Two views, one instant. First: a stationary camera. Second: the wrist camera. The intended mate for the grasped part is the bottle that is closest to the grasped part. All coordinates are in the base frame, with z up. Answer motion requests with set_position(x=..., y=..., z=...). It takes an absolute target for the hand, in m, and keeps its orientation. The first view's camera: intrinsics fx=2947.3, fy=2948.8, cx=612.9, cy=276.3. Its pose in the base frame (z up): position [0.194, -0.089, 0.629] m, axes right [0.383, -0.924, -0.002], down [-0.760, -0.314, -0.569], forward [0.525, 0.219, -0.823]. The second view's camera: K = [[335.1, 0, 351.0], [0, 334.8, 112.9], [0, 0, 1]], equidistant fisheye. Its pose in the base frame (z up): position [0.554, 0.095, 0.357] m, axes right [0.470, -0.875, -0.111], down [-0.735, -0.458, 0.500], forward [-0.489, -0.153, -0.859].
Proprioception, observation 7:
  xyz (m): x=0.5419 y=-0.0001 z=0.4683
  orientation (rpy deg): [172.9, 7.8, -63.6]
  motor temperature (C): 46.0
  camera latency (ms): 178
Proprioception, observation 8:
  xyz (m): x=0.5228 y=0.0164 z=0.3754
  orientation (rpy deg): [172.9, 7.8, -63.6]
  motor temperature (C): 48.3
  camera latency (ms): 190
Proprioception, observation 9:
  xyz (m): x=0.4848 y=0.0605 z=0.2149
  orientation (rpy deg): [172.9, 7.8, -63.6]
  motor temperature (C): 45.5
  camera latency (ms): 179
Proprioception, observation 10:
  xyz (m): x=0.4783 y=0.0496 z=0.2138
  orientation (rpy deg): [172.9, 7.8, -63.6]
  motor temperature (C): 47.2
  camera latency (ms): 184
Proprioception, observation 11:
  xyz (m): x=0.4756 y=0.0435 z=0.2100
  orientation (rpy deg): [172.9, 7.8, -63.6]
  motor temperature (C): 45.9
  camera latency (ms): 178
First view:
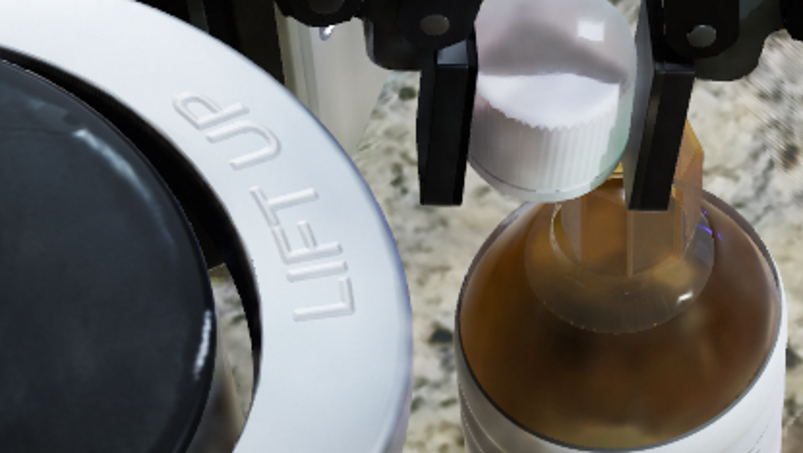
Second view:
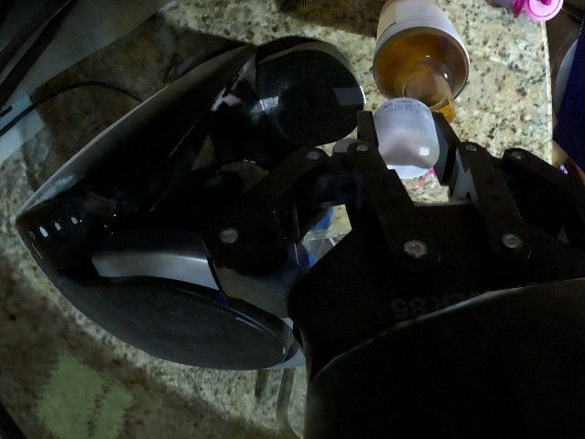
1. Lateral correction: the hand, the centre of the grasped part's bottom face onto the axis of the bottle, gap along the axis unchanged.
set_position(x=0.4843, y=0.0300, z=0.2100)
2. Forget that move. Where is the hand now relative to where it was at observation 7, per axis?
x=-0.0663 y=0.0436 z=-0.2583
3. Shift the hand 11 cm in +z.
set_position(x=0.4756, y=0.0435, z=0.3200)
